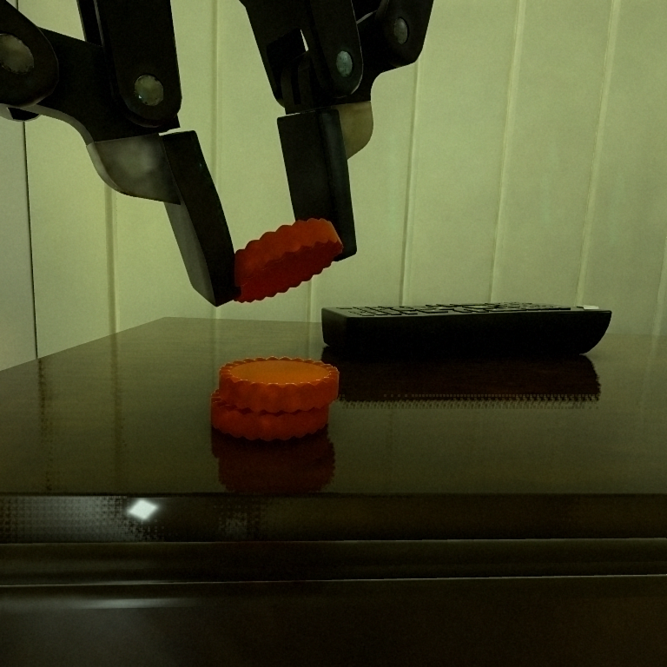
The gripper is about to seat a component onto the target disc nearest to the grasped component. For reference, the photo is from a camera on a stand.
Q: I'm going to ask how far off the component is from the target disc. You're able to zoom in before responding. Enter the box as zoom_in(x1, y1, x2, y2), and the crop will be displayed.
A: zoom_in(150, 190, 410, 450)
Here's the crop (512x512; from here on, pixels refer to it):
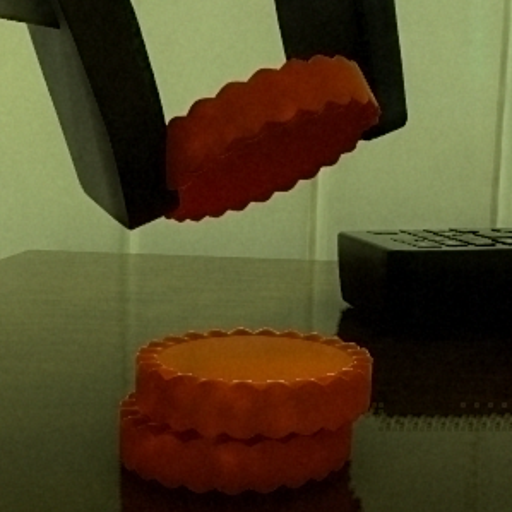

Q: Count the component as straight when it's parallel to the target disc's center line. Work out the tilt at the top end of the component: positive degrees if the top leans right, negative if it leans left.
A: -26.9°

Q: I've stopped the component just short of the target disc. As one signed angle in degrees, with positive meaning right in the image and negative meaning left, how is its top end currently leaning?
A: -26.9°

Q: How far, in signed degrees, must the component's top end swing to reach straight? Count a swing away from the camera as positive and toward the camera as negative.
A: -17.9°
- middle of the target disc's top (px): (256,351)
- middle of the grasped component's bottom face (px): (274,167)
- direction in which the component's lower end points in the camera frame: [0.44, 0.89, -0.09]
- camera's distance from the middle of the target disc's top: 10.9 cm
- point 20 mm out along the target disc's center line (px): (260,205)
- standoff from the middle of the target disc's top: 2.50 cm
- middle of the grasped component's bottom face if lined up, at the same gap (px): (261,167)
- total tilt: 31.9 deg
